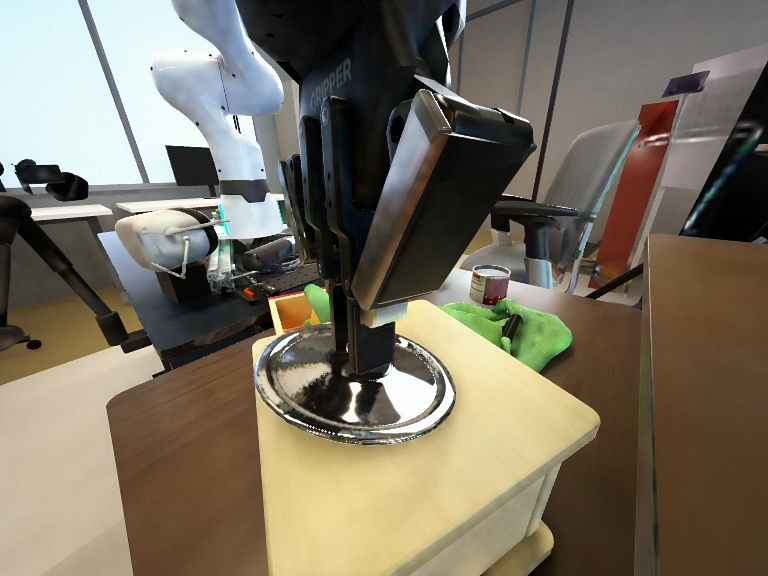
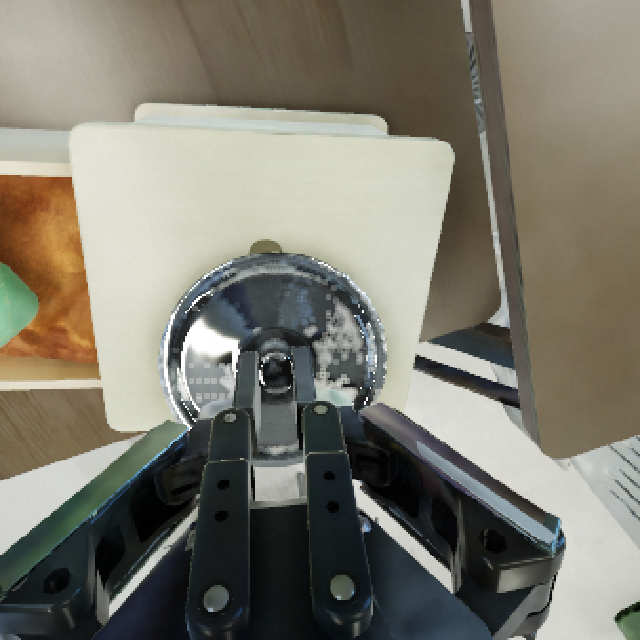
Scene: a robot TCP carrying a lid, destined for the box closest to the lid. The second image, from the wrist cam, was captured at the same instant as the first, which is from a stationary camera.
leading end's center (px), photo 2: (275, 362)
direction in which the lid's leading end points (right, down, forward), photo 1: [-0.18, 0.95, 0.25]
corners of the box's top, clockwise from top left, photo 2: (62, 121), (460, 141), (403, 423), (107, 434)
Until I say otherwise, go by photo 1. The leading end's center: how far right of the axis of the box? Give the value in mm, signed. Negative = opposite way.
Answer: -18.6
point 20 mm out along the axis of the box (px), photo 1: (393, 342)
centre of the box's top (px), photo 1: (393, 371)
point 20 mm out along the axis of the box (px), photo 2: (268, 326)
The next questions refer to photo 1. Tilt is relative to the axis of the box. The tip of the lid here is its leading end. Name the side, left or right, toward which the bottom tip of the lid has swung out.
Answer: left
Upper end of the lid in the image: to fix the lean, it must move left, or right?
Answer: left
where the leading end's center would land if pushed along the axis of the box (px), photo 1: (360, 388)
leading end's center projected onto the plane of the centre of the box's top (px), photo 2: (273, 343)
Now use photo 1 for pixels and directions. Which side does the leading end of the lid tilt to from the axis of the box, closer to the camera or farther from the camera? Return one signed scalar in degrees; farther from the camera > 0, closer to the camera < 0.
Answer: -8
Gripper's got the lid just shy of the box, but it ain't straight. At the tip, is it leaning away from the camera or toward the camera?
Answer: Toward
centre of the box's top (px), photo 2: (266, 302)
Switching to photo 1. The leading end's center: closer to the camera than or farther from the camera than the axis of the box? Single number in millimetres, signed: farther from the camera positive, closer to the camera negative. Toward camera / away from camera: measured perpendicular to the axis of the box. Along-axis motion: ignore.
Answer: -12.7
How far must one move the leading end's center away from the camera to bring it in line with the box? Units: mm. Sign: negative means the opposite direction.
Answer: 12.7
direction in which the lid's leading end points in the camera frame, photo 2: [-0.09, -0.17, 0.98]
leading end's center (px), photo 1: (359, 367)
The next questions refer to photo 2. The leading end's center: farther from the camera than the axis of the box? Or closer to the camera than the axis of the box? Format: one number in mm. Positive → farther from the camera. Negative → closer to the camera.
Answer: 22.5
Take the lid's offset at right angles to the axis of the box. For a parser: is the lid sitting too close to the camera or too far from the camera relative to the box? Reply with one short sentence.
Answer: It is too far from the camera.
